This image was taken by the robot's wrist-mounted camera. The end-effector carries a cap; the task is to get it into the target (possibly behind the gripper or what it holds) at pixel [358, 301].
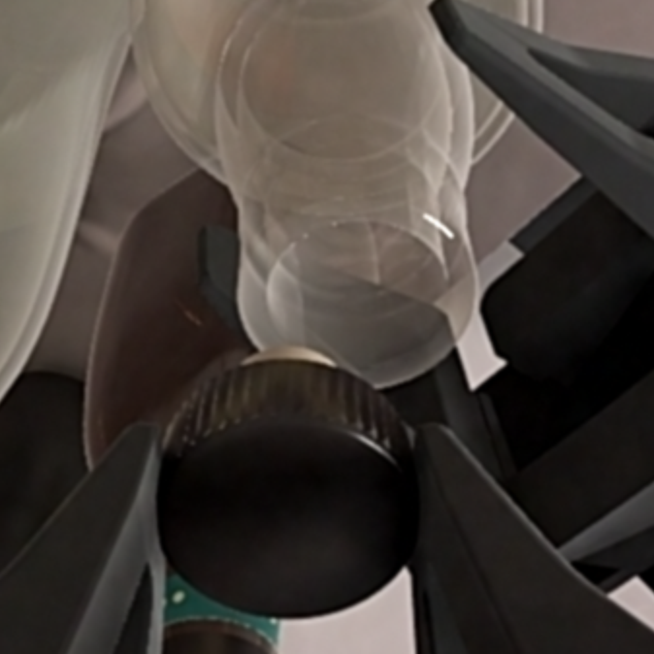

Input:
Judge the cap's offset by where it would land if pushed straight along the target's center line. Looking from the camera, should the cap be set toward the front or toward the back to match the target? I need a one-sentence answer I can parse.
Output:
It should be set toward the front.
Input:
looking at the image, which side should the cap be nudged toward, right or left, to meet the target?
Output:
right
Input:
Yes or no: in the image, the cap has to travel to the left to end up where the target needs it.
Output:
No
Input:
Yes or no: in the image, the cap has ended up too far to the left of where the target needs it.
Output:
Yes
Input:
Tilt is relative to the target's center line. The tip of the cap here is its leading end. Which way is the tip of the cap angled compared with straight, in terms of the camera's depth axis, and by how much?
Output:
Away from the camera, 11°
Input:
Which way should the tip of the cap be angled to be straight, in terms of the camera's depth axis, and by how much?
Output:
Toward the camera, 11°
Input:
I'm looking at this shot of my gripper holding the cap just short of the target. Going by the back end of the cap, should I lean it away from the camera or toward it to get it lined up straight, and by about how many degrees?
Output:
Away from the camera, 11°
